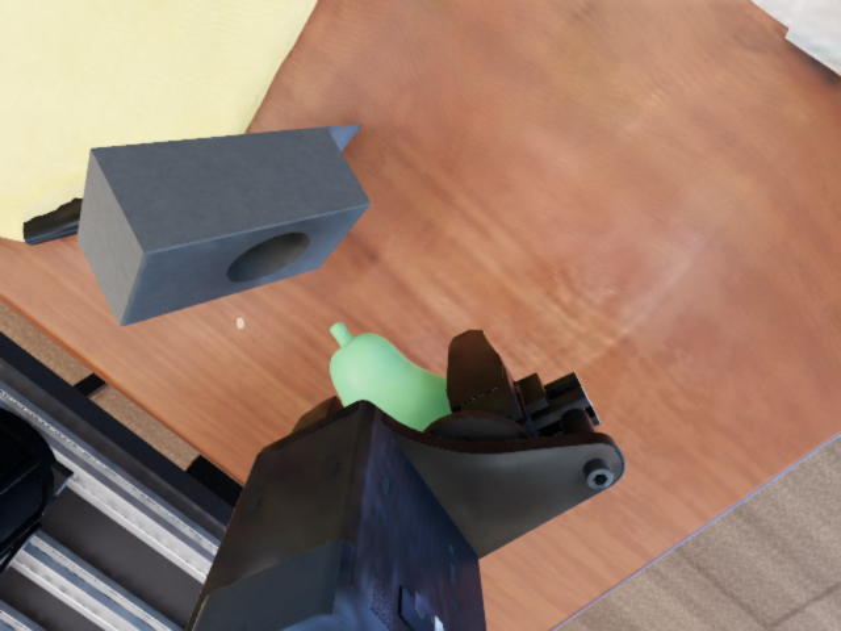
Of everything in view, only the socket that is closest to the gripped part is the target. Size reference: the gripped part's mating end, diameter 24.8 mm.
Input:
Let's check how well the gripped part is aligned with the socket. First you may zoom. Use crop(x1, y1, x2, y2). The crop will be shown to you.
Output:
crop(120, 100, 470, 450)
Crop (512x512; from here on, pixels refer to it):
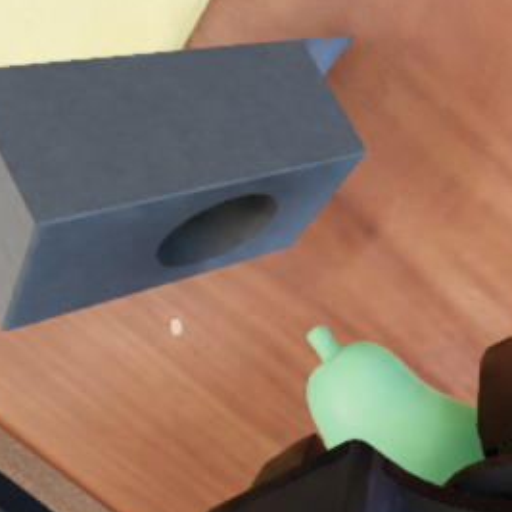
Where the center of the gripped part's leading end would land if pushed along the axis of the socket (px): (251, 217)
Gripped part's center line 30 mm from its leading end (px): (399, 449)
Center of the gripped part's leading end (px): (313, 329)
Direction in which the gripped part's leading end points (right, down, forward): [-0.58, -0.81, 0.03]

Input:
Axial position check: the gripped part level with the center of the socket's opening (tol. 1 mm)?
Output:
No

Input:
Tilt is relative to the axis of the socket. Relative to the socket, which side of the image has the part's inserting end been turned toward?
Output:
Left

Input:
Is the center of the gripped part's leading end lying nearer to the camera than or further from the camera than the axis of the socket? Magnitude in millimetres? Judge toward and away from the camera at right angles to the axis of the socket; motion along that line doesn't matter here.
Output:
Further, 1.3 mm
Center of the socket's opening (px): (218, 231)

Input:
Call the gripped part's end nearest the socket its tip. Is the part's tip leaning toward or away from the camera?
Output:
It's leaning toward the camera.

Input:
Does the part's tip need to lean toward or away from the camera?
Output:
It needs to lean away from the camera.
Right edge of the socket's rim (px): (277, 201)
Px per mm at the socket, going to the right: 4.9
